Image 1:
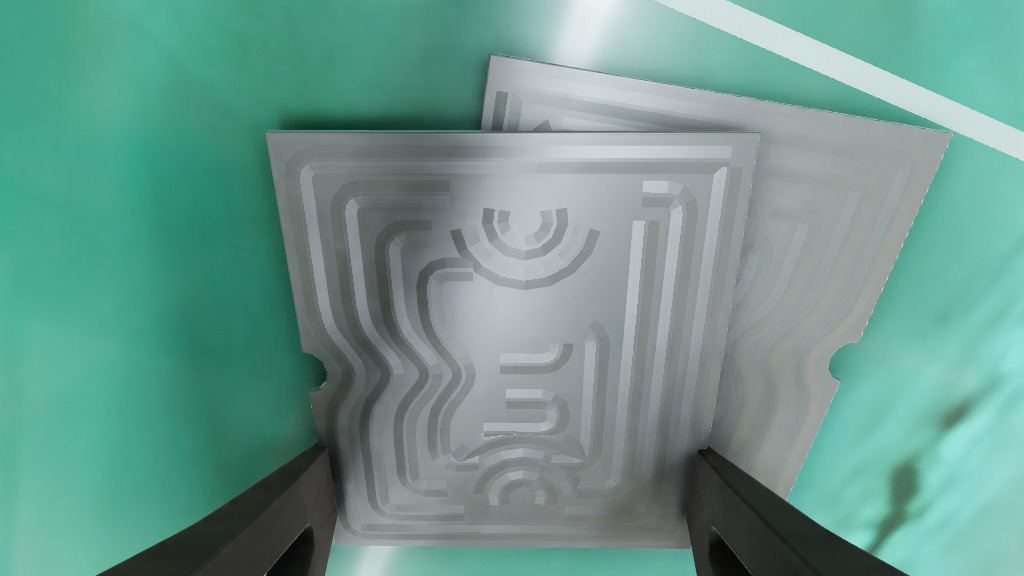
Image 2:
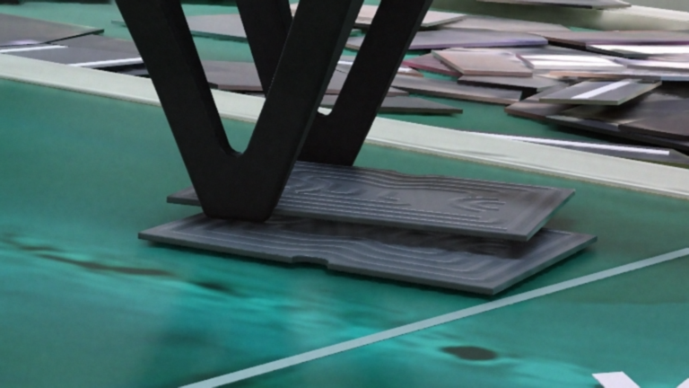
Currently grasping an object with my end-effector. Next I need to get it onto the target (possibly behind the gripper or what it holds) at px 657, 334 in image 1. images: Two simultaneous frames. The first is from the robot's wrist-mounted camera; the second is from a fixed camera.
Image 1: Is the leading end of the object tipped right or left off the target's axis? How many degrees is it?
1 degree right

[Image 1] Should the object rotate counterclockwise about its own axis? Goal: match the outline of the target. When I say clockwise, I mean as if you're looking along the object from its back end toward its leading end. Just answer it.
no

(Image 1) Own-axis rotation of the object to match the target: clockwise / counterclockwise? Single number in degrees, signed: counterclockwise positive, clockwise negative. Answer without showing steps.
-9

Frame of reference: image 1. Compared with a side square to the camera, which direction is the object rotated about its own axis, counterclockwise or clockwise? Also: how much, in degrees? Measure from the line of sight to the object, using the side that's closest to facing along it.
1 degree counterclockwise

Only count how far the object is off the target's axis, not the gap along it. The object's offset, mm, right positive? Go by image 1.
-25.3 mm
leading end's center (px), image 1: (512, 368)
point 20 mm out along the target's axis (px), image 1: (687, 403)
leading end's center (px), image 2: (380, 200)
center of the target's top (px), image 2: (375, 233)
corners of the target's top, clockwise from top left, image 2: (135, 231), (276, 187), (599, 234), (494, 288)
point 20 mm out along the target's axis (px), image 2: (382, 142)
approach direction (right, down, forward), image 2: [-0.07, 0.98, 0.18]
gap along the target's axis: 2.7 mm
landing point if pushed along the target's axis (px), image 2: (379, 212)
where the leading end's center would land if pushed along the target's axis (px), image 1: (512, 359)

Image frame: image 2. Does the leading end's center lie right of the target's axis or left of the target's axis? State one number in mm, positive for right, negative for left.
0.5
